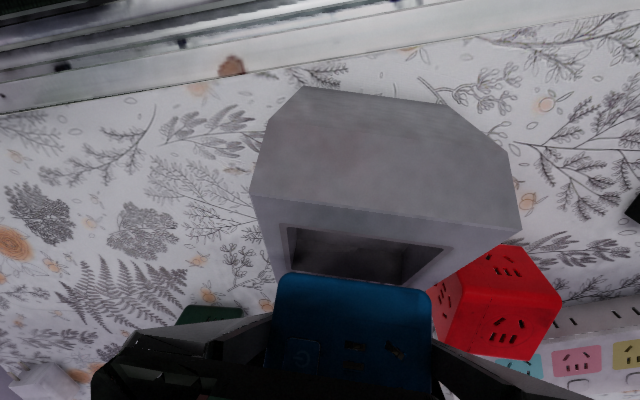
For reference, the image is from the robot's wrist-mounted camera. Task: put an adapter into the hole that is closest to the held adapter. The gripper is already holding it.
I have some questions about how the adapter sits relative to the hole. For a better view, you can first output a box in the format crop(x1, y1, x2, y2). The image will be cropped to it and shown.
crop(270, 130, 540, 400)
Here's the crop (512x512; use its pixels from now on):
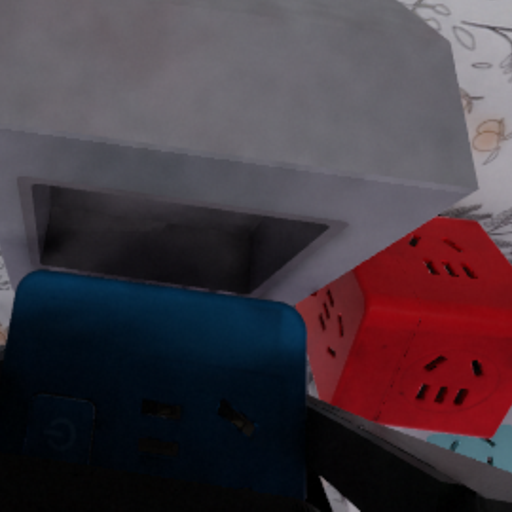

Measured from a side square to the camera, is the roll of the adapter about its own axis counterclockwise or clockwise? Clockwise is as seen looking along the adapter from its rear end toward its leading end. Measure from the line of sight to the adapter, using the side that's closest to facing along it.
clockwise

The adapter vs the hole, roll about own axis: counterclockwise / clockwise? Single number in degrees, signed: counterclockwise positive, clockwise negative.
3

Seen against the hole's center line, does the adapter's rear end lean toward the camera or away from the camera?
away

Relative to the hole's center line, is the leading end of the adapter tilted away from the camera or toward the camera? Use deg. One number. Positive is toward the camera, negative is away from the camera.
8

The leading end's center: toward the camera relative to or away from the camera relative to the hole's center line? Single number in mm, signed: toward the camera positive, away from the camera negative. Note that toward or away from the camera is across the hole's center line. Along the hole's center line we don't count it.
-1.3

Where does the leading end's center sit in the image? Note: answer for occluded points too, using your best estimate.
(152, 298)

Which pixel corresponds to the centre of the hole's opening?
(159, 248)

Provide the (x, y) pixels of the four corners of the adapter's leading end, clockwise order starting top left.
(27, 265), (300, 303), (241, 321), (52, 294)

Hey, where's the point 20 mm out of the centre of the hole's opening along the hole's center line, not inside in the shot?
(152, 328)

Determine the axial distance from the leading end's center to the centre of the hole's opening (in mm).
12.5

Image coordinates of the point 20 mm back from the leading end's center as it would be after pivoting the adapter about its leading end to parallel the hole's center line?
(145, 383)

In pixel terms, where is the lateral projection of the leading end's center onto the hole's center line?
(155, 297)

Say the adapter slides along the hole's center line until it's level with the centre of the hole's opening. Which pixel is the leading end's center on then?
(156, 249)
